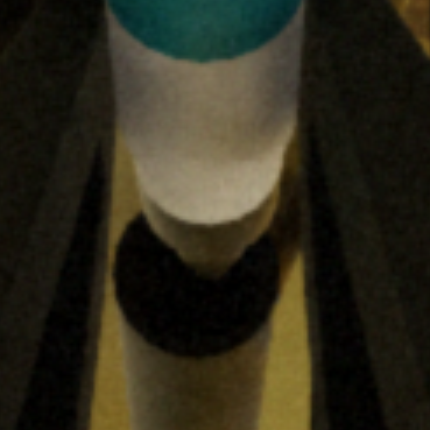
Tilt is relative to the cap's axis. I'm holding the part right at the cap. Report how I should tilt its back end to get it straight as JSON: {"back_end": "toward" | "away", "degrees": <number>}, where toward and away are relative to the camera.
{"back_end": "away", "degrees": 4}

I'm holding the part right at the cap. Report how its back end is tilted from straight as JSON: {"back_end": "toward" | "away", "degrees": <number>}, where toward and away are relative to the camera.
{"back_end": "toward", "degrees": 4}

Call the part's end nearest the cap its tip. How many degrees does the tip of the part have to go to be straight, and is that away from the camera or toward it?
4°, toward the camera

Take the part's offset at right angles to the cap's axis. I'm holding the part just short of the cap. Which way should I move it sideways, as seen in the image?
Left.

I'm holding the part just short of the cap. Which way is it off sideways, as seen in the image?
Right.

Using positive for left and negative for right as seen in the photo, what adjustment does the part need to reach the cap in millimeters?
+1.5 mm
